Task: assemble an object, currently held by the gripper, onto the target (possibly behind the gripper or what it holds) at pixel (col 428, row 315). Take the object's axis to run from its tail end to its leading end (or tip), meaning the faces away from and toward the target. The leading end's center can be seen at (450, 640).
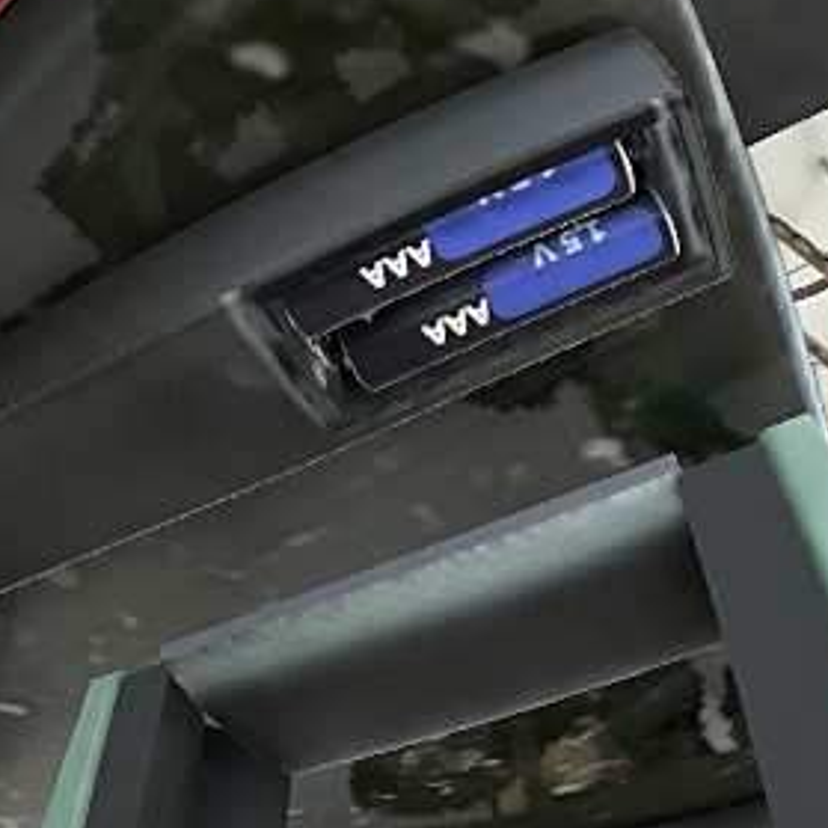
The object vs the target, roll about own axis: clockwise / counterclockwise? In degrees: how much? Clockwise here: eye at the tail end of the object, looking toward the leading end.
counterclockwise, 4°
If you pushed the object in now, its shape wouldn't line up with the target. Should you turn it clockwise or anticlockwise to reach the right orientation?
Turn it clockwise.
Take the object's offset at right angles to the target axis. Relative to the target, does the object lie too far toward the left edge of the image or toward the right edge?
It lies too far toward the left edge.
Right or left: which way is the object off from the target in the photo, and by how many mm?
Left, 6 mm
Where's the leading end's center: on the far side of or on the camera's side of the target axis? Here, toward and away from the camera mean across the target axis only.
far side
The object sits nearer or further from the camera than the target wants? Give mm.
Further, 12 mm.
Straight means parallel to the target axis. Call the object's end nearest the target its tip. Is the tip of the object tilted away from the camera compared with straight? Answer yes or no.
yes
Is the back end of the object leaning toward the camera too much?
Yes
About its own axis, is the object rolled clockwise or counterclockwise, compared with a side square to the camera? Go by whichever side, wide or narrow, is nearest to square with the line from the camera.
counterclockwise
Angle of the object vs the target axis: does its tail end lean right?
no
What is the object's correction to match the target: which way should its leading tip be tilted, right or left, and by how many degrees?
Left, 9 degrees
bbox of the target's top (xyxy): [90, 84, 742, 513]
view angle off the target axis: 35°
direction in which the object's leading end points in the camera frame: [-0.05, -0.64, 0.77]
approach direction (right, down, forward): [-0.22, -0.68, 0.70]
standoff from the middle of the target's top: 36 mm
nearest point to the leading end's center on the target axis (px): (498, 546)
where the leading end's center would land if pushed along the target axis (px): (396, 404)
